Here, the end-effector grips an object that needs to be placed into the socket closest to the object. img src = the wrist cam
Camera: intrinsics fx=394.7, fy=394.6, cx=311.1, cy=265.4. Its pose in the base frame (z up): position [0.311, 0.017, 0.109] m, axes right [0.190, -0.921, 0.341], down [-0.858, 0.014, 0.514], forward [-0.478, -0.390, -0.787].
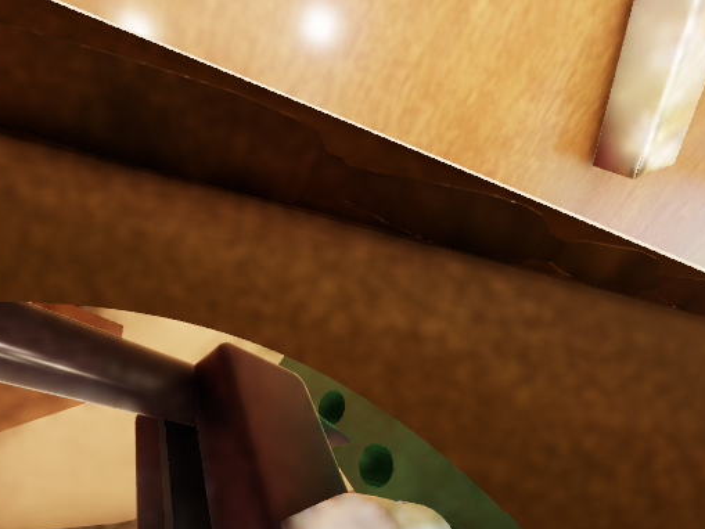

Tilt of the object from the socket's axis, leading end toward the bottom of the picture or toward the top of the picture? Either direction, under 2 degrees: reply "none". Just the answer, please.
none

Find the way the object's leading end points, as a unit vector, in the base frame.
[-0.61, -0.79, -0.10]

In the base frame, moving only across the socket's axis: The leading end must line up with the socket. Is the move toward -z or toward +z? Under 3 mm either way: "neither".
+z

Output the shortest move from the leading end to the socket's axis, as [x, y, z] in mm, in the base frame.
[-0.5, 0.3, 4.2]

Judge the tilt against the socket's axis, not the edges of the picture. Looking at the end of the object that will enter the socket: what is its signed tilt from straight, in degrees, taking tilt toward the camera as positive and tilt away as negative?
-7.4°

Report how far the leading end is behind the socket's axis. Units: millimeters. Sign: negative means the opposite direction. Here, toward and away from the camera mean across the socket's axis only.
+2.7

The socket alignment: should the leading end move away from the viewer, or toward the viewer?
Toward

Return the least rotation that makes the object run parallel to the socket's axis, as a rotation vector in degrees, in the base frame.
[-5, 3, 5]
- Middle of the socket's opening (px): (375, 465)
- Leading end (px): (347, 441)
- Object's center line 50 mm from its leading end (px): (174, 389)
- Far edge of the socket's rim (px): (359, 460)
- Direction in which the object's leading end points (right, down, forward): [0.58, 0.46, 0.68]
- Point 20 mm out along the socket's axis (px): (321, 450)
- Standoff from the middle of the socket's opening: 9.0 mm
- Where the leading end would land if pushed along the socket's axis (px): (369, 448)
